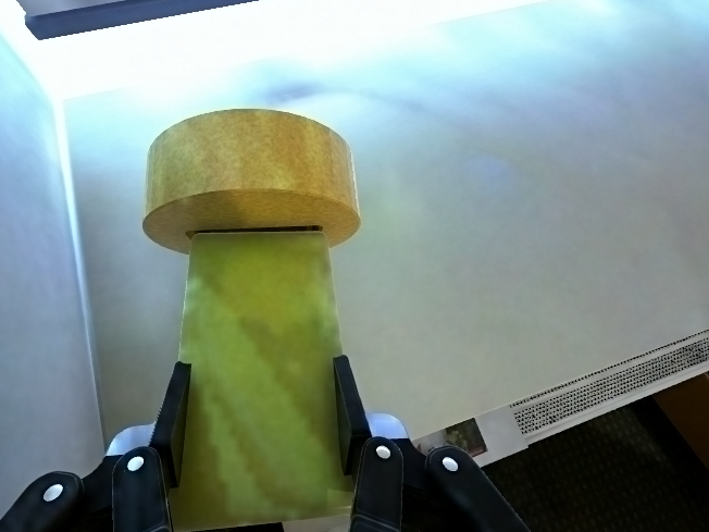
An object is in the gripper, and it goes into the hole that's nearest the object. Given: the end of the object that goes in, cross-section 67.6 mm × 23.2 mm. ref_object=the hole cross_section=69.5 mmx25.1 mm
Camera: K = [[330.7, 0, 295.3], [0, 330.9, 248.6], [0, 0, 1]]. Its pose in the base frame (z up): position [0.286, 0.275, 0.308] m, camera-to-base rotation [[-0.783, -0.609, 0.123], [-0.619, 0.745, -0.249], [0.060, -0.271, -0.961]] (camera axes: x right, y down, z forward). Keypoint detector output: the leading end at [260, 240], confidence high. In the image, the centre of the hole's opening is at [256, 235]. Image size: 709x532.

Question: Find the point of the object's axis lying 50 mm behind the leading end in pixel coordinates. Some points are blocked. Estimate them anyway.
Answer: [262, 335]

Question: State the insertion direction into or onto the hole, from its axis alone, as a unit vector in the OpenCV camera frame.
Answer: [-0.06, -0.96, 0.27]

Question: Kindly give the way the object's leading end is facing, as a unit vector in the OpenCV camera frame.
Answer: [-0.07, -0.86, 0.50]

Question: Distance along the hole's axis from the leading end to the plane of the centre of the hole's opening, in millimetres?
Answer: 3.4 mm

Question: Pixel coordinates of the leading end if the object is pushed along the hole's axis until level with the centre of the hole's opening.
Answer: [260, 234]

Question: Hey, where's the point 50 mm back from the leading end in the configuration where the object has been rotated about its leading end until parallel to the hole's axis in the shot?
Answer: [264, 339]

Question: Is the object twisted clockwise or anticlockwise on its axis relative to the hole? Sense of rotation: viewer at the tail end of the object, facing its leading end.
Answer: clockwise

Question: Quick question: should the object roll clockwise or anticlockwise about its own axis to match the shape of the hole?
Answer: anticlockwise

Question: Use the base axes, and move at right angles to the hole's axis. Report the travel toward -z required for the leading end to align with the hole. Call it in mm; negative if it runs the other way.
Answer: 2.0

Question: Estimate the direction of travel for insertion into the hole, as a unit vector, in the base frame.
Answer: [0.67, -0.75, 0.00]

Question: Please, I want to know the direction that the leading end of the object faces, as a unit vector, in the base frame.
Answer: [0.64, -0.73, -0.25]

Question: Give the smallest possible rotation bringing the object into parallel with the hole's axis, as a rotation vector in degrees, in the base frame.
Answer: [-11, -10, 0]

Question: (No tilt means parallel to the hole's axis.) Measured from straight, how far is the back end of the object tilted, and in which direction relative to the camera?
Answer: 14°, toward the camera

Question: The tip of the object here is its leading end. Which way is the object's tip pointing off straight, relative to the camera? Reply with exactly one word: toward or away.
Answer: away

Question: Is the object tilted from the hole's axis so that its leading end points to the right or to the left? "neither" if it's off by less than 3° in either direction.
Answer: neither

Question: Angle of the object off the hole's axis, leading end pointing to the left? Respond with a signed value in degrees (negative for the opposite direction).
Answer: -1
